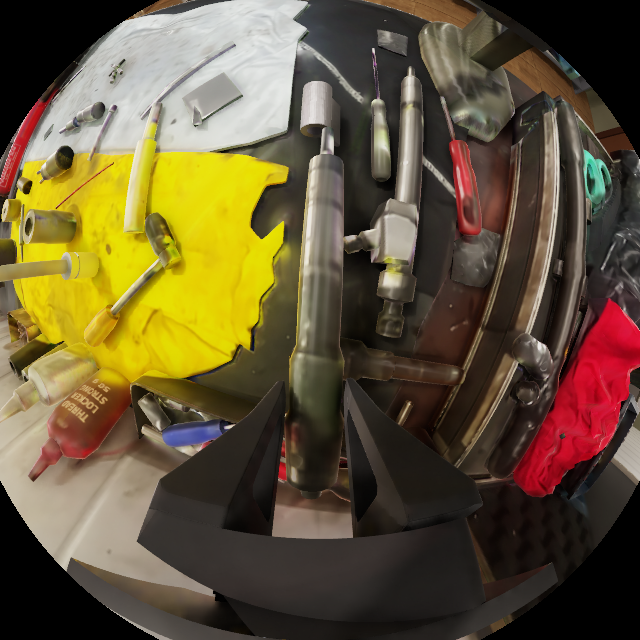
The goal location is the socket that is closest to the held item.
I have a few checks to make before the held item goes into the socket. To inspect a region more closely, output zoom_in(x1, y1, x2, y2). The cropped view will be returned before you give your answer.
zoom_in(270, 80, 370, 180)
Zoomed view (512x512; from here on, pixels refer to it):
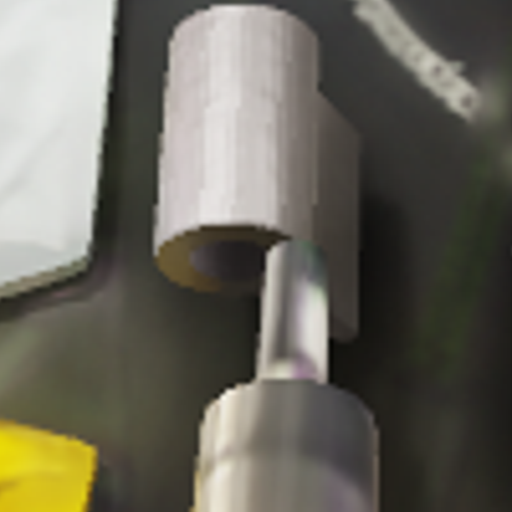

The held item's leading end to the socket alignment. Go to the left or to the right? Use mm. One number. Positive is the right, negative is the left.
-7.6

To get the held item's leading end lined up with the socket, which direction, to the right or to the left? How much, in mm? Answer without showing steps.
Left, 7.6 mm

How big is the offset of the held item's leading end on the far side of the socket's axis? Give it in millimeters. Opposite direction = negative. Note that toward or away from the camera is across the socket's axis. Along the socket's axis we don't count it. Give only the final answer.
-4.3

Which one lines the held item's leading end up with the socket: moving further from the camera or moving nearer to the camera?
Further

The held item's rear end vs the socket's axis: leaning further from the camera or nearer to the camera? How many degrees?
Nearer, 14.6°

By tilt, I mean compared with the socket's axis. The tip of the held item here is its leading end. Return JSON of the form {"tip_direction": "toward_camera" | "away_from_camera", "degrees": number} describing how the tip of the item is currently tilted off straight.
{"tip_direction": "away_from_camera", "degrees": 14.6}
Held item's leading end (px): (297, 256)
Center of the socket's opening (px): (233, 260)
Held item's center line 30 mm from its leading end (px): (289, 440)
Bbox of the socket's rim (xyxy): [190, 240, 277, 280]
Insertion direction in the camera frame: [0.03, -0.97, -0.23]
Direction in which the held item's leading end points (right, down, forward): [0.04, -1.00, 0.02]
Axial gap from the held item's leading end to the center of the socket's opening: 1.6 mm
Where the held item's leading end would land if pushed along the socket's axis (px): (297, 246)
